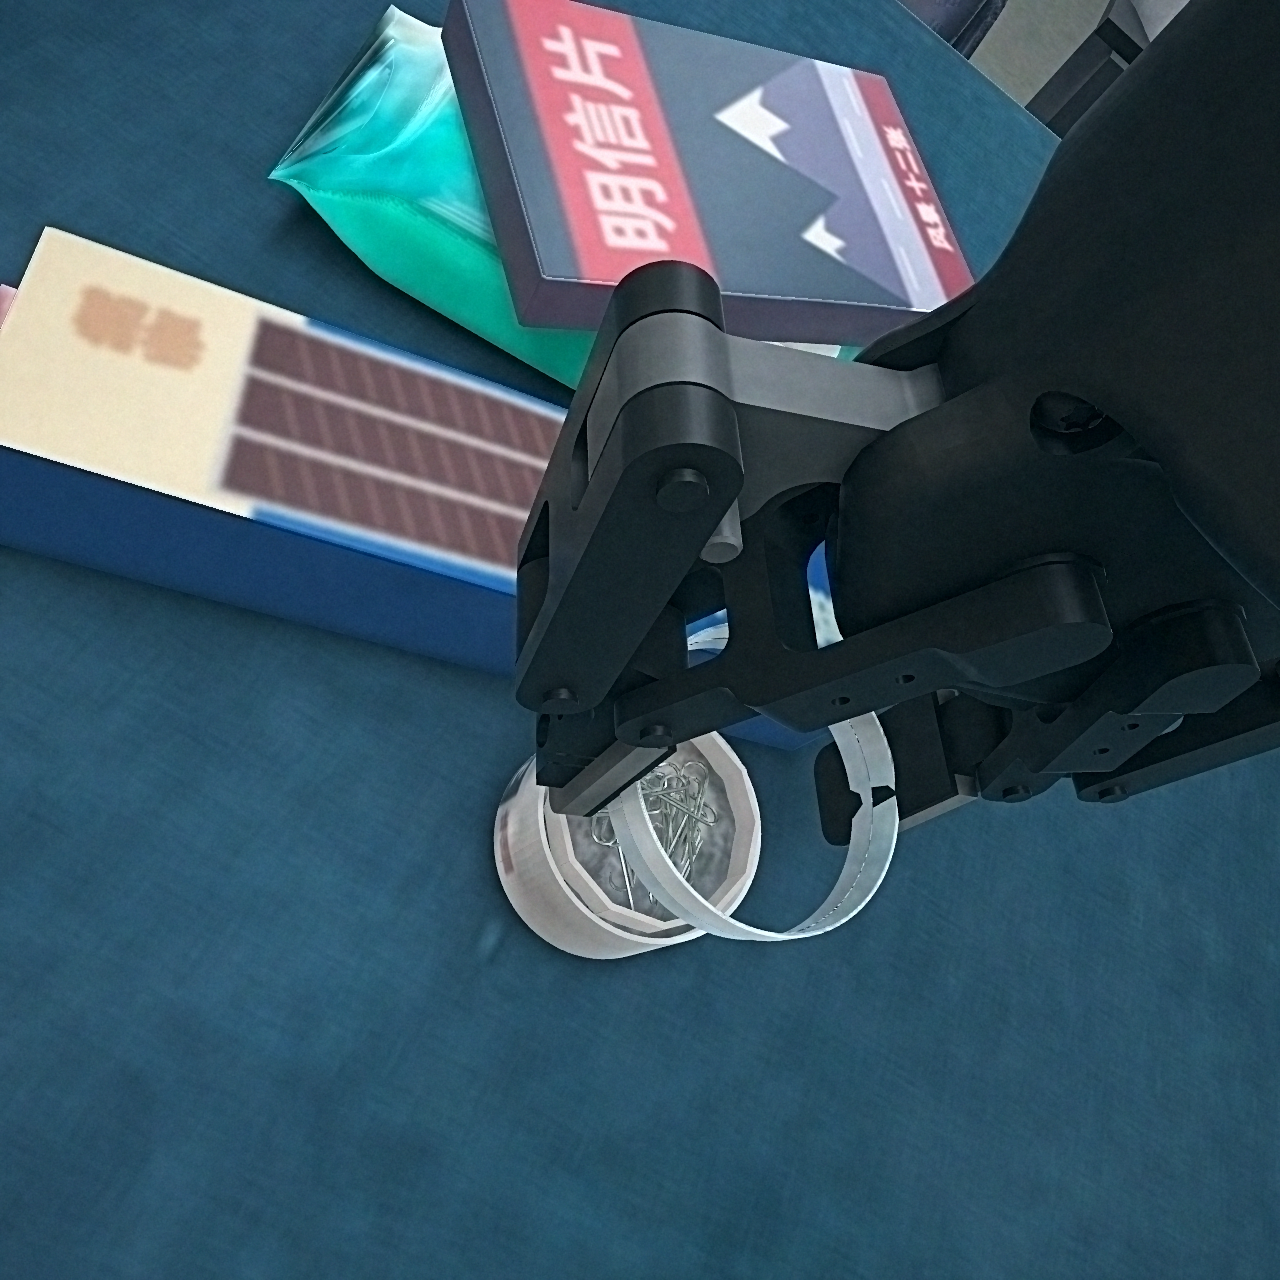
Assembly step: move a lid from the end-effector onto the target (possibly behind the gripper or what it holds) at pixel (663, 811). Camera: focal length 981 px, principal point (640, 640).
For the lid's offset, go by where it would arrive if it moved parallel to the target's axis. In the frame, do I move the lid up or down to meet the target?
up
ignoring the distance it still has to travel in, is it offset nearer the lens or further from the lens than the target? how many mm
nearer the lens, 2 mm
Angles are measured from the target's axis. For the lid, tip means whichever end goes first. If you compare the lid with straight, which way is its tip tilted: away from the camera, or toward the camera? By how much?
Toward the camera, 2 degrees
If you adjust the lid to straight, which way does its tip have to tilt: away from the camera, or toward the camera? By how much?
Away from the camera, 2 degrees
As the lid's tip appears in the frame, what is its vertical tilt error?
Tip tilted up
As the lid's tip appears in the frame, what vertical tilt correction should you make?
Tip tilted down
